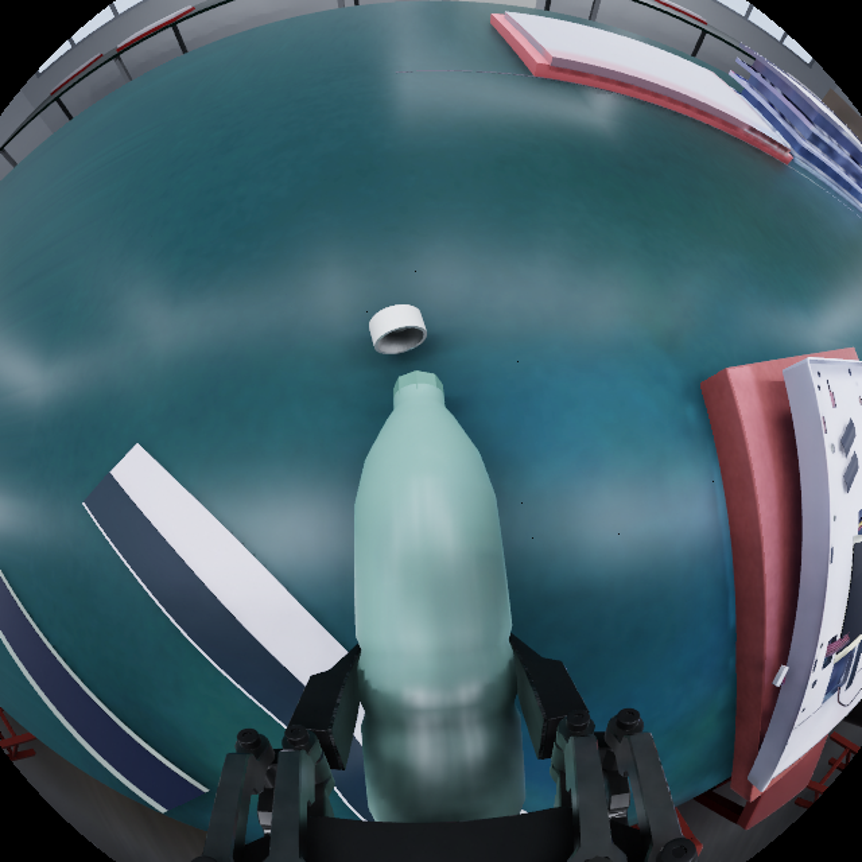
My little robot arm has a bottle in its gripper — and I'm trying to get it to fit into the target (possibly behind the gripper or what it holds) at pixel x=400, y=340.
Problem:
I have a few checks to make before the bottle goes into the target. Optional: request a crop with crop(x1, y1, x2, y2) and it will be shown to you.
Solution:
crop(220, 280, 510, 570)
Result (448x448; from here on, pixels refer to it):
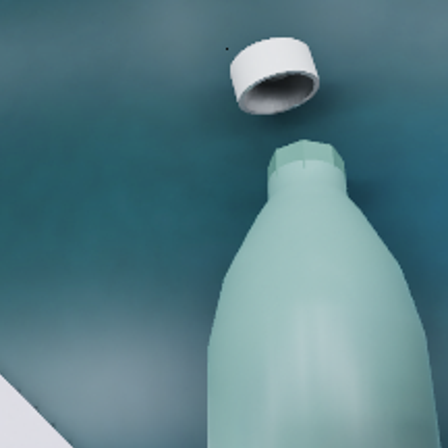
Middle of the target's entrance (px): [279, 93]
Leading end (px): [305, 164]
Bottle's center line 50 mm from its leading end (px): [314, 304]
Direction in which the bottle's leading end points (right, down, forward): [-0.07, -0.86, 0.51]
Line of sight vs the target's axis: 62°
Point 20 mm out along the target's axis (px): [293, 142]
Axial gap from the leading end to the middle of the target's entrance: 31.6 mm
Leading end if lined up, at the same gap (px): [302, 172]
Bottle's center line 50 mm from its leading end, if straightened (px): [349, 310]
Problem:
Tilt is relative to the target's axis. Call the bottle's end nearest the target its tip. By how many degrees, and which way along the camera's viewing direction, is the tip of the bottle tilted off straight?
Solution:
18° away from the camera
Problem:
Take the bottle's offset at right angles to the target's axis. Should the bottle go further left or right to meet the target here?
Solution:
left
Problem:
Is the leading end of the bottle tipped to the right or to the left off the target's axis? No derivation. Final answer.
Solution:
Right
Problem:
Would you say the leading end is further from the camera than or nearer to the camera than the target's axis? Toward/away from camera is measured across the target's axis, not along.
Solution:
Nearer
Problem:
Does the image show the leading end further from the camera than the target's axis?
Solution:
No
